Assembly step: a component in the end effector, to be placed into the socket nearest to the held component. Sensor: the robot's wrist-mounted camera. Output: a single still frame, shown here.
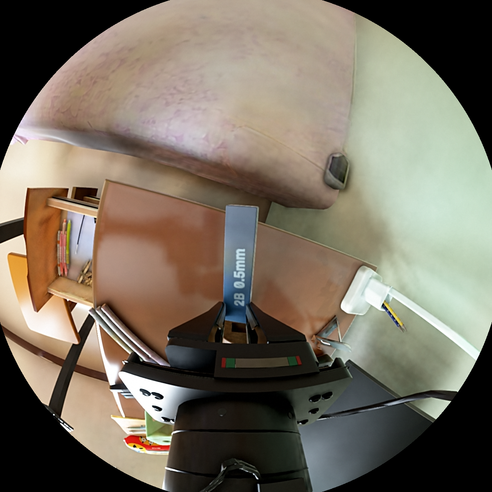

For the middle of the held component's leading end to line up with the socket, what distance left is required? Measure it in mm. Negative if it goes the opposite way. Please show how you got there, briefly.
Leading end at x=236, y=317, socket at x=242, y=327
Gap along the axis ≈ 16.4 mm
Pushed straight in, it lands at x=236, y=330
Its miss has a component of 6.7 px left
Scale that way ≈ 1.0 px/mm
Offset = 6.7 / 1.0 = 6.7 mm
=> -6.7

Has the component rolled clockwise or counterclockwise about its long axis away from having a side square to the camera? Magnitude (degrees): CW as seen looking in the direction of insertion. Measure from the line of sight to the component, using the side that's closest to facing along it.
clockwise, 10°

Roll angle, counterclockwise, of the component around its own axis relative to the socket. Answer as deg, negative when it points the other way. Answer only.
-8

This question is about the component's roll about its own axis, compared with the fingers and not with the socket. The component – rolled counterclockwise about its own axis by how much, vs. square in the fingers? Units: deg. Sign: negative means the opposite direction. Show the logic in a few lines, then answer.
Across its leading end, its midline runs from x=225, y=315 to x=248, y=319
Square in the fingers, that would run from x=224, y=317 to x=248, y=317
So it's rolled about 12° clockwise
=> -12

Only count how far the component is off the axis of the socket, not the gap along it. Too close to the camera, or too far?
Too close.

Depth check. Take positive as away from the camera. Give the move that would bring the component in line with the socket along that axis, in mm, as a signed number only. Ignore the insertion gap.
+4.3

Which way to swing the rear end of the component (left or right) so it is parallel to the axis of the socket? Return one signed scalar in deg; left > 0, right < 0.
-1
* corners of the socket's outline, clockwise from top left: x=231, y=322, x=254, y=324, x=254, y=333, x=230, y=331
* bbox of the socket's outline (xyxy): [230, 322, 254, 333]
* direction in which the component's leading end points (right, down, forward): [-0.06, 0.96, 0.27]
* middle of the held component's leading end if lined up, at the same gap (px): x=244, y=315
